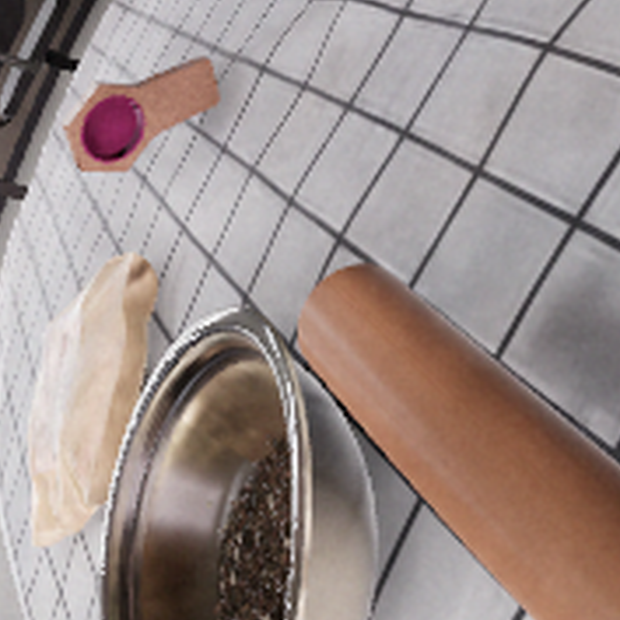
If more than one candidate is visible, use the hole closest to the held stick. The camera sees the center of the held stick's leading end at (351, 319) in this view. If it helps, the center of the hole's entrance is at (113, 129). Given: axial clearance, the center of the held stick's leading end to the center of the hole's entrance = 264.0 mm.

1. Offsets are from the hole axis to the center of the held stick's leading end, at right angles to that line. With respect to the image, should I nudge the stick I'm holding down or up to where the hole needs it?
up
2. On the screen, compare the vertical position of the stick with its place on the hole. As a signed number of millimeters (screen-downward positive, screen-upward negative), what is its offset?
+7.2 mm
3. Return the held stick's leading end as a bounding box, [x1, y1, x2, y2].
[296, 262, 404, 373]
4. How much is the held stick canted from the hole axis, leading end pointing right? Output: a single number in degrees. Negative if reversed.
+4
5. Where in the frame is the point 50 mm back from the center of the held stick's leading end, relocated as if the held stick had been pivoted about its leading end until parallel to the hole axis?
(471, 409)
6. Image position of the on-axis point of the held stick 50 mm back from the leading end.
(457, 424)
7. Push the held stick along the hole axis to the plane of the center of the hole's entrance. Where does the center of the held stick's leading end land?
(119, 142)
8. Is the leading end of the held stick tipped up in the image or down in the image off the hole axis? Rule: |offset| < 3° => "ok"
ok
